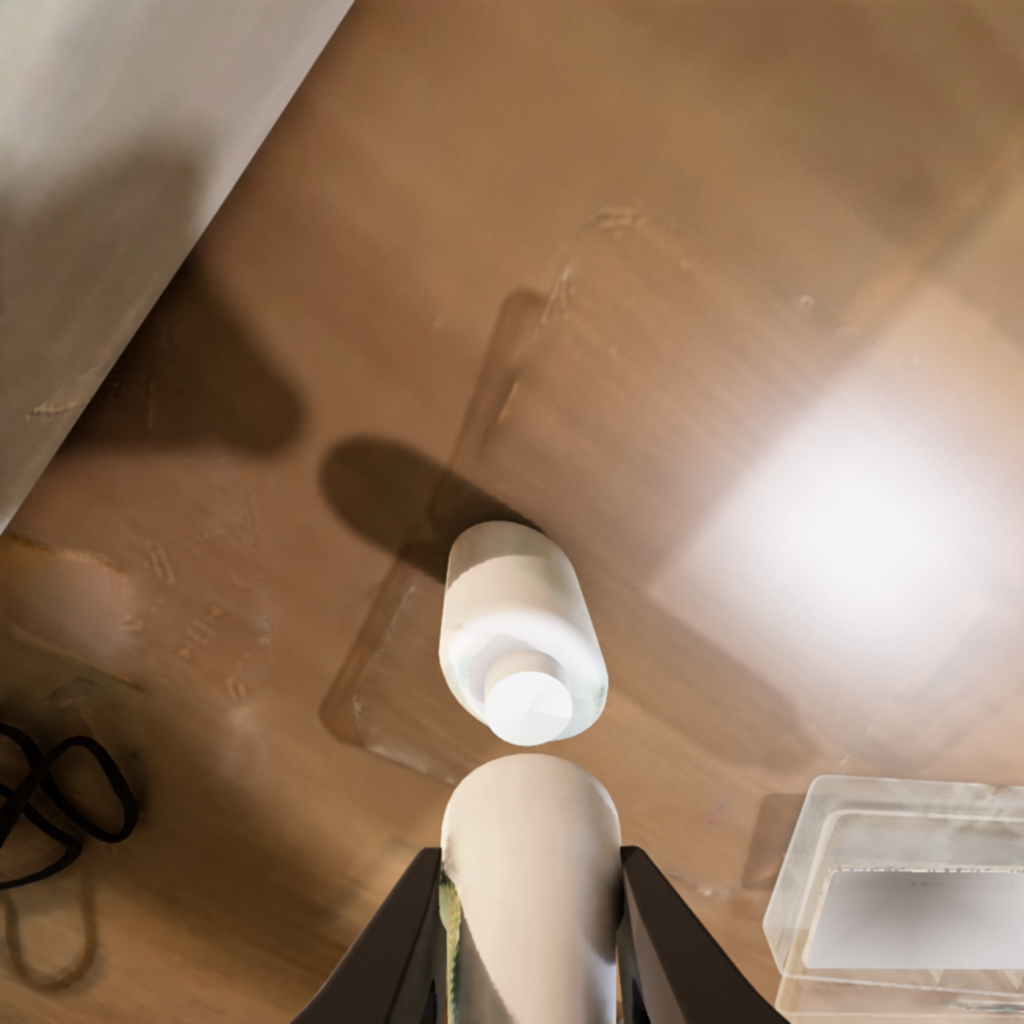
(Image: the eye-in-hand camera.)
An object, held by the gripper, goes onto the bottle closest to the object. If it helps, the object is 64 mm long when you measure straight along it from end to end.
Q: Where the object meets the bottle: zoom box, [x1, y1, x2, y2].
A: [140, 424, 740, 1024]
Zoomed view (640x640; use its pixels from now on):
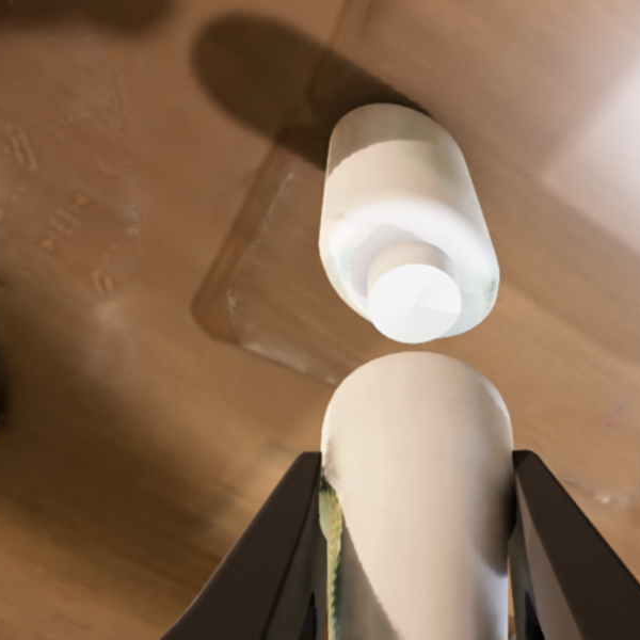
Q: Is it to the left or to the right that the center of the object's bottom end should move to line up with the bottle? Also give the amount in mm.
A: 1.4 mm right
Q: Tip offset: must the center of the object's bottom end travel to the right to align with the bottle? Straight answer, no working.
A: yes
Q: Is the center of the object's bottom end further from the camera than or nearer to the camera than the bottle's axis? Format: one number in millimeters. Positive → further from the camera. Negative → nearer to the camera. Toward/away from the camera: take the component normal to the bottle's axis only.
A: -2.9
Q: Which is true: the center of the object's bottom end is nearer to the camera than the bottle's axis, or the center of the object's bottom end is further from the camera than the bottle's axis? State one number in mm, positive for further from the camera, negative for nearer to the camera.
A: -2.9
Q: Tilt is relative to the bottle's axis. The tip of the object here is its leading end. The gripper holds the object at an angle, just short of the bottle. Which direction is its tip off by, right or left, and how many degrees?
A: Right, 4 degrees
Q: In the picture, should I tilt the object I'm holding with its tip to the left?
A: Yes
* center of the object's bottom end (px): (417, 425)
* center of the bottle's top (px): (414, 304)
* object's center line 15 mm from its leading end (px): (416, 519)
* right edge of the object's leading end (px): (510, 420)
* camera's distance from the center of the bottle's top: 14.3 cm
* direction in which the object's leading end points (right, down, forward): [0.03, -0.33, 0.94]
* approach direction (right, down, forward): [-0.04, -0.32, 0.95]
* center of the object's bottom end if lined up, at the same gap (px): (429, 442)
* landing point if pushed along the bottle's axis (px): (405, 290)
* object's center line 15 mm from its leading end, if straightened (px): (425, 518)
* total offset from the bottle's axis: 3.2 mm
